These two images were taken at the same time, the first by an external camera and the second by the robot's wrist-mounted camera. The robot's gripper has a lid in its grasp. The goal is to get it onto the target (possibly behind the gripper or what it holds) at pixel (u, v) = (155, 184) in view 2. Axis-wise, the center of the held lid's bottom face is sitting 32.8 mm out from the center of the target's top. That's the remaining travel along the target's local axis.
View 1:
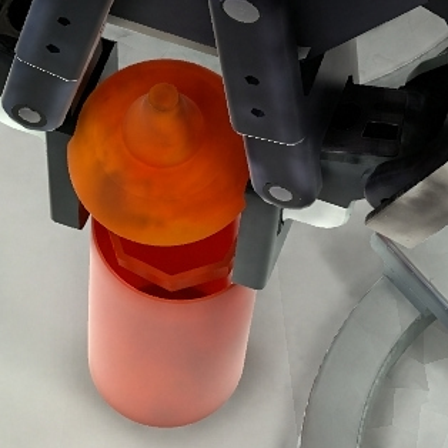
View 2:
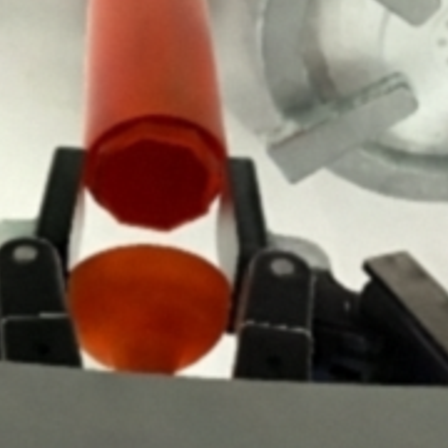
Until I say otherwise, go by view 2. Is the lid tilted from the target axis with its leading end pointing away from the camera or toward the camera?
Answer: toward
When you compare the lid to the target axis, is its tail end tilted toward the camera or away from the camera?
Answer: away
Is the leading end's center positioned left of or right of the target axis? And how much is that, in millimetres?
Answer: 0 mm
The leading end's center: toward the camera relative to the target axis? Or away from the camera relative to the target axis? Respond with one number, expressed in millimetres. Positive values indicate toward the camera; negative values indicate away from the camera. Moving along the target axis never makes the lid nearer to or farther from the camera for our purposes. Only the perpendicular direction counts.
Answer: -3
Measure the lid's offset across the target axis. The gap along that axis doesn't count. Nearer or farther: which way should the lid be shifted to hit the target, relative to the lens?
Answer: Nearer
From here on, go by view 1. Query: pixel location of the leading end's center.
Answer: (165, 153)
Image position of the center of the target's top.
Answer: (178, 211)
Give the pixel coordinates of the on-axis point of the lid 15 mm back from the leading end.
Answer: (161, 123)
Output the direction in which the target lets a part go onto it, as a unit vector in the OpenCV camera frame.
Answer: [0.07, 0.36, 0.93]
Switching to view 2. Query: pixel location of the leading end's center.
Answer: (146, 299)
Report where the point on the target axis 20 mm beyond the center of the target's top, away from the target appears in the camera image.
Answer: (151, 245)
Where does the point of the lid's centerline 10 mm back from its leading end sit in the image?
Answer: (144, 339)
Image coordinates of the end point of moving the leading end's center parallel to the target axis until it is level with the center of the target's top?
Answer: (153, 195)
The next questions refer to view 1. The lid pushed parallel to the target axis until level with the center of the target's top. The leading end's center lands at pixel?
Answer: (171, 225)
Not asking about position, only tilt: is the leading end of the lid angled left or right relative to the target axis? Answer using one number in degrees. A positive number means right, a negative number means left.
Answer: 1.3
